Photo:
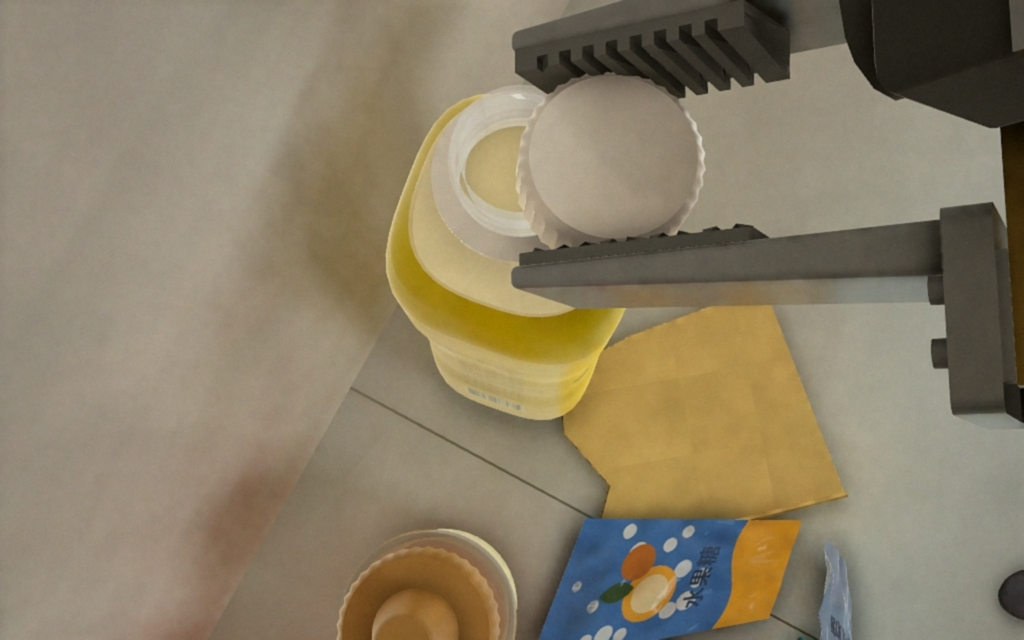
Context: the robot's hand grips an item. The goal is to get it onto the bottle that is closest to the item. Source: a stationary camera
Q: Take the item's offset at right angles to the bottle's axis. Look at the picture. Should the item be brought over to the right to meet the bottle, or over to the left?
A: left
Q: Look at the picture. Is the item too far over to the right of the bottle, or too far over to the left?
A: right
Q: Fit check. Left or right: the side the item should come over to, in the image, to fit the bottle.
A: Left
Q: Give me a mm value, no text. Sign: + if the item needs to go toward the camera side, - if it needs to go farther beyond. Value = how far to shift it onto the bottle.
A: -5.6
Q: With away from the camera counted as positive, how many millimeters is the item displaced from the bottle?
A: -5.6 mm
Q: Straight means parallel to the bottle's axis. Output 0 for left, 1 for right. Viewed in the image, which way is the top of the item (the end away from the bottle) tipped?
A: 1
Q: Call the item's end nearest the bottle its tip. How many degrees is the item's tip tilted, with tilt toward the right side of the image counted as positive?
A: -2°
